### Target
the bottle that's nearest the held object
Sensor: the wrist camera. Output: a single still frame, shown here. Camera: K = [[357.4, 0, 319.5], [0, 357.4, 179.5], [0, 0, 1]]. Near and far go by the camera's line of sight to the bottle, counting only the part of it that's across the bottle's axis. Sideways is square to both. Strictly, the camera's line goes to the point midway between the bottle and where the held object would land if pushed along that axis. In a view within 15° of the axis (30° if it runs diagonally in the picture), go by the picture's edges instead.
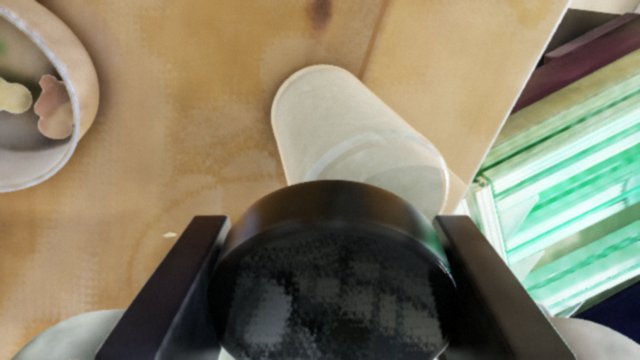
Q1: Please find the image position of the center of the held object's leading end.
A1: x=331, y=272
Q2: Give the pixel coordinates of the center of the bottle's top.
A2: x=378, y=209
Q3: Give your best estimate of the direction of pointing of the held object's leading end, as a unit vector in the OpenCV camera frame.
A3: [0.03, -0.51, 0.86]
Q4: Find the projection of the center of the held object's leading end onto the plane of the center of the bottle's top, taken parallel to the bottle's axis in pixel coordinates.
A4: x=312, y=213
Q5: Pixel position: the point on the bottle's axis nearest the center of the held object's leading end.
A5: x=412, y=264
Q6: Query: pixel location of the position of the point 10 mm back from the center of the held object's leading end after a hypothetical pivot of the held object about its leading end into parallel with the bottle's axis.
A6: x=344, y=311
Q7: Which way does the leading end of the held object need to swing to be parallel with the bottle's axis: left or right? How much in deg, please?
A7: 13° left
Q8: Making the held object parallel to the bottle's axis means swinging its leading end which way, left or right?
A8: Left
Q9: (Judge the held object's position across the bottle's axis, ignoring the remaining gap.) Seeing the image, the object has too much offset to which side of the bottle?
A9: The left
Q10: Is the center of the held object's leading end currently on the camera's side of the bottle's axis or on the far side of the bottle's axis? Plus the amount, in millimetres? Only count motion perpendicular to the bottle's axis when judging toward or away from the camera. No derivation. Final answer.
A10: 8 mm to the camera's side
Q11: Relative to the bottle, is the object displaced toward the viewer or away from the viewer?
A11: Toward the viewer
